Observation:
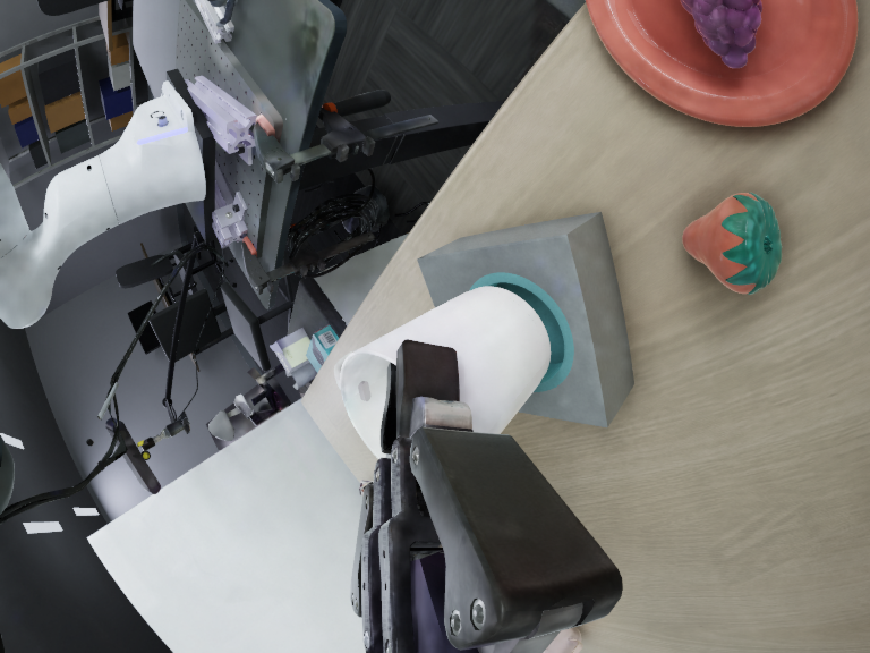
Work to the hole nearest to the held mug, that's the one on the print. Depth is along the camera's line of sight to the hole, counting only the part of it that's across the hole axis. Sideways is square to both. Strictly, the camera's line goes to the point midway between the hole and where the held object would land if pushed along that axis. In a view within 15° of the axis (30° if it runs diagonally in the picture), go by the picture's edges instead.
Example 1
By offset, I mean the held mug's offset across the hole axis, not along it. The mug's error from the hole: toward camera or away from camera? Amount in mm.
Toward camera, 8 mm.
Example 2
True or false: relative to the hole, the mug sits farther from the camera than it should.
False
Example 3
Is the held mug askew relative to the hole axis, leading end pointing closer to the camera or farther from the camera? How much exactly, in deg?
farther, 5°
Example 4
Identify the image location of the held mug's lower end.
[499, 340]
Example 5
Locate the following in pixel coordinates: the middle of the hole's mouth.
[515, 335]
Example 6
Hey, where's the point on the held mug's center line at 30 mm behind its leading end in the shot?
[469, 367]
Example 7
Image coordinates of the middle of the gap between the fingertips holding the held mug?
[420, 356]
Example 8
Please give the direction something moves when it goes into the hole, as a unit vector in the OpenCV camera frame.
[0.68, -0.45, 0.58]
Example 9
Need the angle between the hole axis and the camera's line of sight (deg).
46°
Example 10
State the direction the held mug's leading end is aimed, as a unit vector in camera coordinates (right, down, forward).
[0.63, -0.43, 0.65]
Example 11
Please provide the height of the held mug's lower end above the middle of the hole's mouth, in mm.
19 mm
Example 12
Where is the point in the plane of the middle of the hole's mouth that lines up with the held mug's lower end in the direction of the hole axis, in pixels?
[518, 325]
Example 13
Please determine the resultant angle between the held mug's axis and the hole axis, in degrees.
5°
